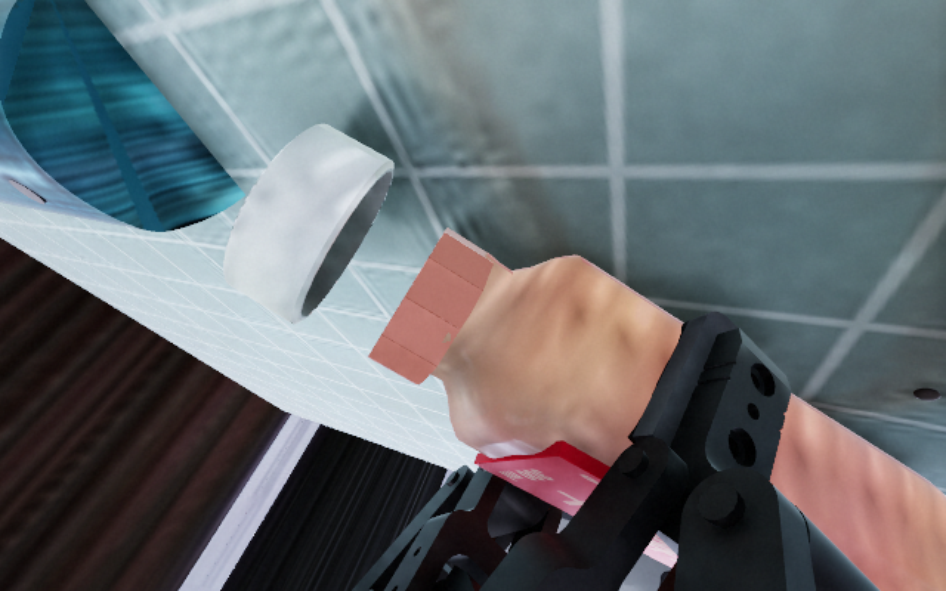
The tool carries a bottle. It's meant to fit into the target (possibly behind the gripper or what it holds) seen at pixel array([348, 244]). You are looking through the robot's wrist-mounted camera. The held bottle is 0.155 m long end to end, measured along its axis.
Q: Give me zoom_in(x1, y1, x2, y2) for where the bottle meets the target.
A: zoom_in(140, 0, 670, 530)
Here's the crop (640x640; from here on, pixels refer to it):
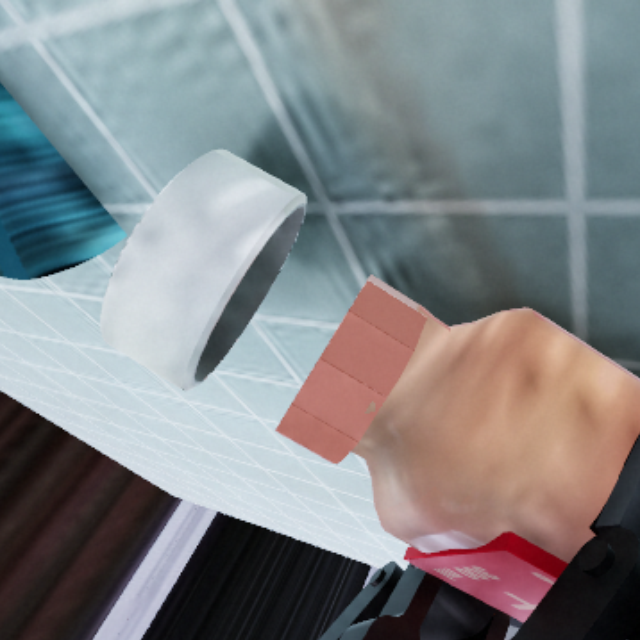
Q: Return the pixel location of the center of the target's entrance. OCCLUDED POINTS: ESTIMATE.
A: (252, 294)
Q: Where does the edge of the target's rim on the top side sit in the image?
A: (304, 209)
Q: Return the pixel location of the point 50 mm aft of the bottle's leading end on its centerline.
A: (526, 472)
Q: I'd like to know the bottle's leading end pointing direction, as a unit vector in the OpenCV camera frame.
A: [-0.84, -0.51, -0.15]
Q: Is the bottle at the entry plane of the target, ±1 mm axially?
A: No
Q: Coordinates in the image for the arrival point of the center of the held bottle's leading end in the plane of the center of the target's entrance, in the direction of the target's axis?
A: (246, 308)
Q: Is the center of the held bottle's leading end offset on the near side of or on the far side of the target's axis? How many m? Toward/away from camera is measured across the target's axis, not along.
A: Can't tell exactly from this view: somewhere between 0.0010 m to the near side and 0.0090 m to the far side. A closer look or another angle would help.
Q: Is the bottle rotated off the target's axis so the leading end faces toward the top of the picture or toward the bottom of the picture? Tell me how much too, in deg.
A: Up, 1°
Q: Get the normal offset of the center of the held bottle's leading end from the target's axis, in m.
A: 0.0038 m
